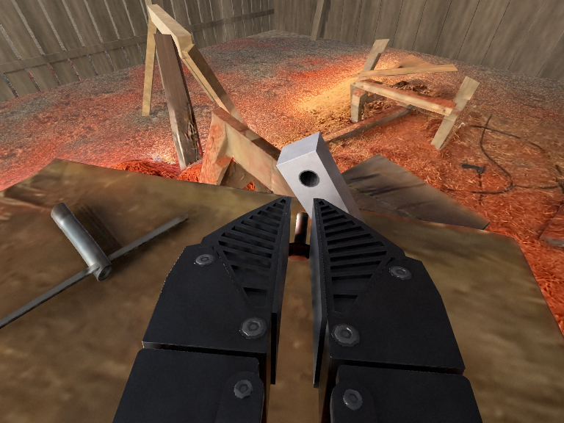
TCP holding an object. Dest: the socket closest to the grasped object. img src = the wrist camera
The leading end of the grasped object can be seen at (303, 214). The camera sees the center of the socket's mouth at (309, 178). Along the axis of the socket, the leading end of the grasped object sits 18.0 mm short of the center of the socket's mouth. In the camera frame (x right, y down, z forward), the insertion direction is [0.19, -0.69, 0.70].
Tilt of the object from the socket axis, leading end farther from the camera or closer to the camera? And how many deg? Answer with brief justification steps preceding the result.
Leading end at (303, 214)
20 mm back along its center line: (299, 253)
If it were straight, that would be at (296, 245)
The difference has a component of 9.0 px farther from the camera
At about 1.37 px/mm, that's 9.0 / 1.37 = 6.6 mm
Its back end leans asin(6.6 / 20) = 19° that way, so its leading end points closer to the camera
=> 19 degrees closer

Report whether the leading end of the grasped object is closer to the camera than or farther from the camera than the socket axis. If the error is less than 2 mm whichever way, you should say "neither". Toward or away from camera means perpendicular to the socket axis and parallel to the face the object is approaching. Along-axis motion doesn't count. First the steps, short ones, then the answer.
Leading end at (303, 214), socket at (309, 178)
Gap along the axis ≈ 18.0 mm
Pushed straight in, it lands at (307, 190)
Its miss has a component of 12.1 px farther from the camera
Scale that way ≈ 1.49 px/mm
Offset = 12.1 / 1.49 = 8.1 mm
=> farther

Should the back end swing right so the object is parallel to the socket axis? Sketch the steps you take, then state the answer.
Leading end at (303, 214)
20 mm back along its center line: (299, 253)
If it were straight, that would be at (296, 245)
The difference has a component of 4.7 px right
At about 2.24 px/mm, that's 4.7 / 2.24 = 2.1 mm
Its back end leans asin(2.1 / 20) = 6° that way, so its leading end points left
=> no
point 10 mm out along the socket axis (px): (306, 191)
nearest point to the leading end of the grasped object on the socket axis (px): (304, 201)
